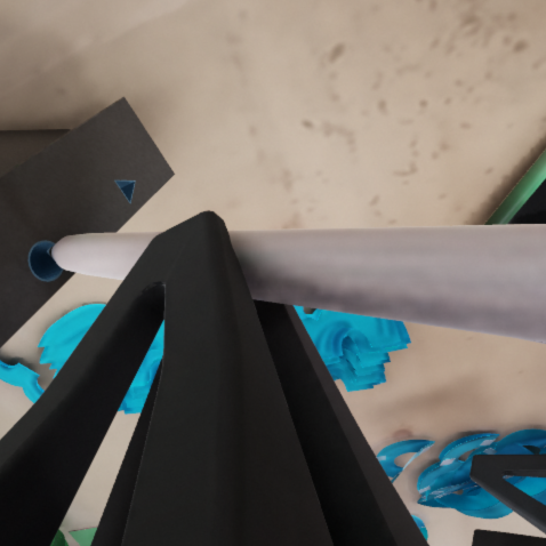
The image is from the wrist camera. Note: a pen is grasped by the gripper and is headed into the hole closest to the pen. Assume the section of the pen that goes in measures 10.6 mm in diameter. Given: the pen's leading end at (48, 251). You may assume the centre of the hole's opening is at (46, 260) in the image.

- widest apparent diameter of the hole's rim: 38 px
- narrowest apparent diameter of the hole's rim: 32 px
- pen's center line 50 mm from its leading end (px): (130, 256)
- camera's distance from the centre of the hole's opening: 15.6 cm
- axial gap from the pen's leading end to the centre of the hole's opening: 2 mm
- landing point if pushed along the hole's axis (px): (45, 252)
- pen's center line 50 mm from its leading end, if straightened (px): (160, 204)
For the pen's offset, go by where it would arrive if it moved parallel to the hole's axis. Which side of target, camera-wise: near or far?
Far.
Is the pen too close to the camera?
No.
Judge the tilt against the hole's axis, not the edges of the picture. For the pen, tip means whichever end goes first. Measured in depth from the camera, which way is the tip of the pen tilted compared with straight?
Away from the camera
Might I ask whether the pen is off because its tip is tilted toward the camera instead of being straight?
No
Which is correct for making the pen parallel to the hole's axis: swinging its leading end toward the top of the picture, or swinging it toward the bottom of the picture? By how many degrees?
down, 9°
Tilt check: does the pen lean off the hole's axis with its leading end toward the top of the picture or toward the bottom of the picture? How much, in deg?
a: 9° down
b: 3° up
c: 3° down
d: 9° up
d
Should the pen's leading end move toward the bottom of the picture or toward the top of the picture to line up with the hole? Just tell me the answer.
down
